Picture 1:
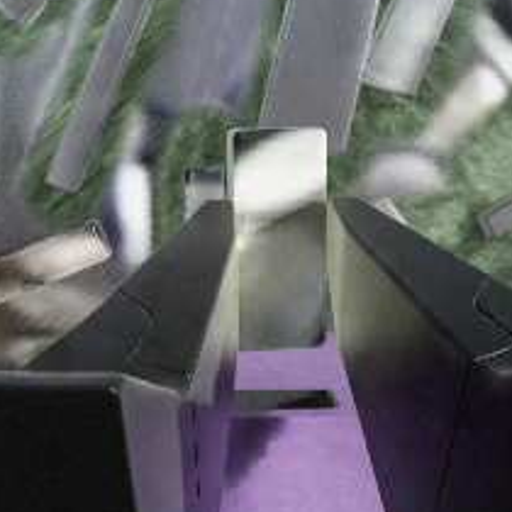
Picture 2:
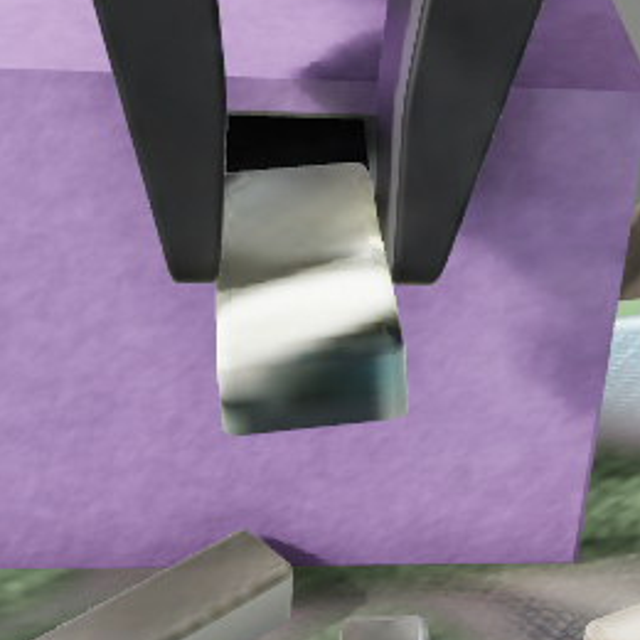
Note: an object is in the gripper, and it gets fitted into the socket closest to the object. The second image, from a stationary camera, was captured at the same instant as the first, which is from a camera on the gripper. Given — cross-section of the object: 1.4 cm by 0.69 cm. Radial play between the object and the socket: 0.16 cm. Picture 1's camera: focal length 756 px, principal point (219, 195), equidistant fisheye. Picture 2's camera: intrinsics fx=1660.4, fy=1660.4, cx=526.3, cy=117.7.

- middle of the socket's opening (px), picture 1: (277, 399)
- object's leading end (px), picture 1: (277, 345)
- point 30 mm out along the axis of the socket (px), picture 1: (281, 209)
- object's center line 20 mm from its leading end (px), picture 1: (277, 216)
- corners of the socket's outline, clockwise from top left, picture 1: (222, 390), (326, 389), (336, 407), (223, 409)
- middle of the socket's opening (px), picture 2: (289, 162)
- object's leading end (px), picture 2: (293, 197)
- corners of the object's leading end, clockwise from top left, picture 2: (213, 169), (367, 156), (370, 223), (220, 237)
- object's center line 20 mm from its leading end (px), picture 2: (305, 302)
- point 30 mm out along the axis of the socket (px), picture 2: (293, 339)
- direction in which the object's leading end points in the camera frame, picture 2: [-0.17, -0.39, 0.91]
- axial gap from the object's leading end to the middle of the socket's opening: 9 mm
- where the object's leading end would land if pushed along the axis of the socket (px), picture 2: (292, 149)
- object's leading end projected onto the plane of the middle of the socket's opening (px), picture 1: (276, 401)
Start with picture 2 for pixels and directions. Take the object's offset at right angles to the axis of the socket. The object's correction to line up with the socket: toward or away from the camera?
Away
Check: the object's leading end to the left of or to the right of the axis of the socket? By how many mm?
0 mm
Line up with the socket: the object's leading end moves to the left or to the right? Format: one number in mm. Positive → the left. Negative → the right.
0
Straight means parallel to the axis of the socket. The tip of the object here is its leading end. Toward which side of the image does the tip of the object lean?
Left
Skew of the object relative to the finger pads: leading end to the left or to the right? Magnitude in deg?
1° right
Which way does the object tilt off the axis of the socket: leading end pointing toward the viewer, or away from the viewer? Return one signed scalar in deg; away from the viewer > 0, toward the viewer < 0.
5
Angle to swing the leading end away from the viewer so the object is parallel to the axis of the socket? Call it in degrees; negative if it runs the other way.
-5
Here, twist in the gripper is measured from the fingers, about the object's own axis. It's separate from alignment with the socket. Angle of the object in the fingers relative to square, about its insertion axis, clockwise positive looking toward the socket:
-7°
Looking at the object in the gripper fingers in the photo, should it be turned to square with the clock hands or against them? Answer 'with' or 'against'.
with
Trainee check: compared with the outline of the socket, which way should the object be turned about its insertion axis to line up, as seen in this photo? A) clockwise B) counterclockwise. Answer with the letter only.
A
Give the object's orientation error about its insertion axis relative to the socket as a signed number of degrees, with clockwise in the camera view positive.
-6°
